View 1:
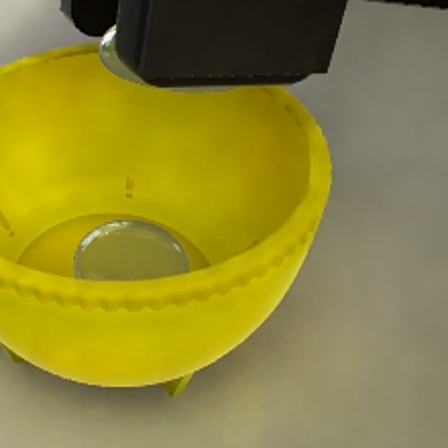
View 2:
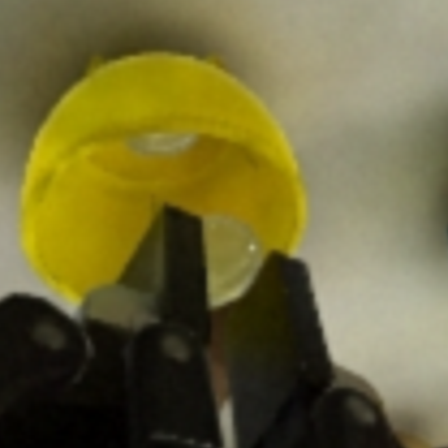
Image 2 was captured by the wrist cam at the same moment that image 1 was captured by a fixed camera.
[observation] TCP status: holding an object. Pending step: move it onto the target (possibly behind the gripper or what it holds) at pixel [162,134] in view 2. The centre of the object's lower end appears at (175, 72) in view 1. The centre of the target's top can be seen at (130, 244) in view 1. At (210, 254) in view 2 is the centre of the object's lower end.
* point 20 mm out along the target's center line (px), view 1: (133, 153)
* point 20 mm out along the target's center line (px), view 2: (171, 199)
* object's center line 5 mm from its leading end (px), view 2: (212, 269)
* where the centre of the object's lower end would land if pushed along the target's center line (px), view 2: (190, 131)
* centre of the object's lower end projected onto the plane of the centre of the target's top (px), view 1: (161, 261)
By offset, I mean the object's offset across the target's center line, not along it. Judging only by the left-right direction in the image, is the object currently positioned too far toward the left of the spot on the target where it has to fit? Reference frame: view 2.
No
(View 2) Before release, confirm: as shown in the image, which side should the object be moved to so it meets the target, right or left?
Left
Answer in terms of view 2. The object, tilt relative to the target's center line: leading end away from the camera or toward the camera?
away
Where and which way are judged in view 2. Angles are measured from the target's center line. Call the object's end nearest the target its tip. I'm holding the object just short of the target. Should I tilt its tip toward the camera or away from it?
Toward the camera.
